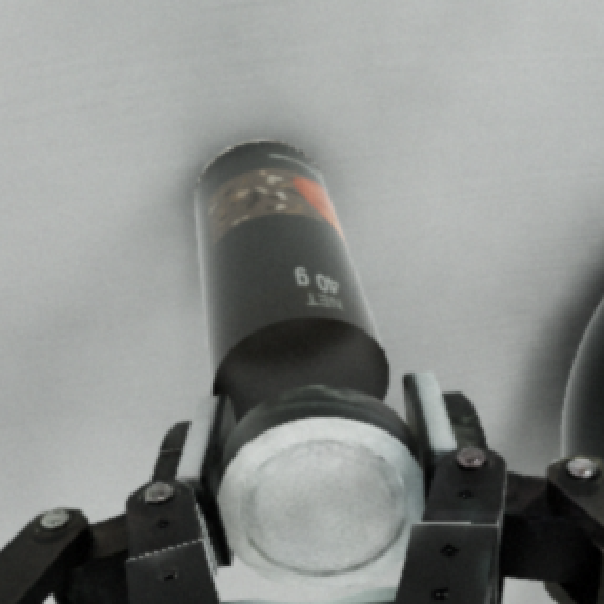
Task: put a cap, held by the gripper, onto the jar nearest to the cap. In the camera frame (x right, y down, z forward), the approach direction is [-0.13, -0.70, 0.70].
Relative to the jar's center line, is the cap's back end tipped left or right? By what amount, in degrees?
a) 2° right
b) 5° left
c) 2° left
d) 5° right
b
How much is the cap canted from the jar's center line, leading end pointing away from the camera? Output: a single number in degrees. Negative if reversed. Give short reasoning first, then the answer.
Leading end at [321, 474]
10 mm back along its center line: [322, 503]
If it were straight, that would be at [329, 512]
The difference has a component of 8.6 px towards the camera
At about 3.24 px/mm, that's 8.6 / 3.24 = 2.7 mm
Its back end leans asin(2.7 / 10) = 16° that way, so its leading end points away from the camera
=> +16
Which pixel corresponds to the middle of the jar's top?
[302, 388]
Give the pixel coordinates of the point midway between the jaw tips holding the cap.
[319, 419]
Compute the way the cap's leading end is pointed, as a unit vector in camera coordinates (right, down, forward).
[0.01, -0.51, 0.86]
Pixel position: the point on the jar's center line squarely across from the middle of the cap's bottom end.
[320, 473]
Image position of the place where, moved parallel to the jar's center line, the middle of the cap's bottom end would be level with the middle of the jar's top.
[302, 389]
